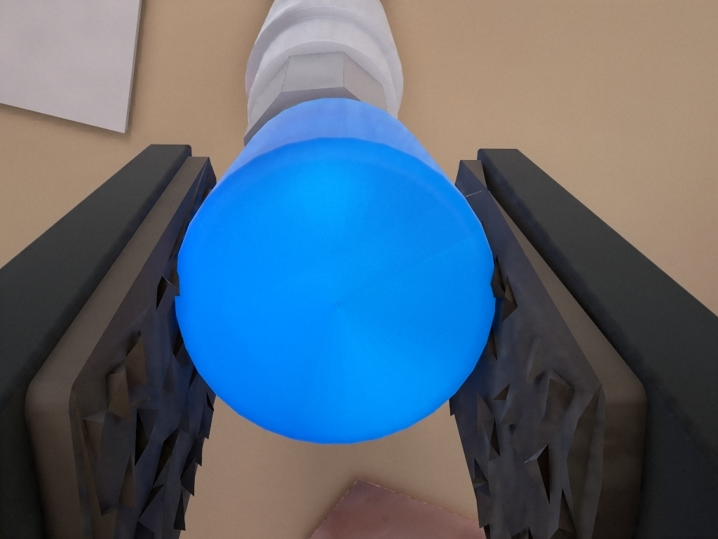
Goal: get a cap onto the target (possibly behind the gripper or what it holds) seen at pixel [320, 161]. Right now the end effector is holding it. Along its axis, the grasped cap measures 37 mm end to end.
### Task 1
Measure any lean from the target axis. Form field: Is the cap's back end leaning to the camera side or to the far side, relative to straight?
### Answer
The back end leans 11° to the camera side.

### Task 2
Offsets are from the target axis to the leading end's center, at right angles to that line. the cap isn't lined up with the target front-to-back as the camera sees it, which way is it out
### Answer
back, away from the camera

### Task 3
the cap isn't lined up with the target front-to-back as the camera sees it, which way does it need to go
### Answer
forward, toward the camera

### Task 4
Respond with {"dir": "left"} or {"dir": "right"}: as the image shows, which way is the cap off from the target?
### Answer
{"dir": "right"}

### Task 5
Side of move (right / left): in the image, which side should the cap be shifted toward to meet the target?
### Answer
Left
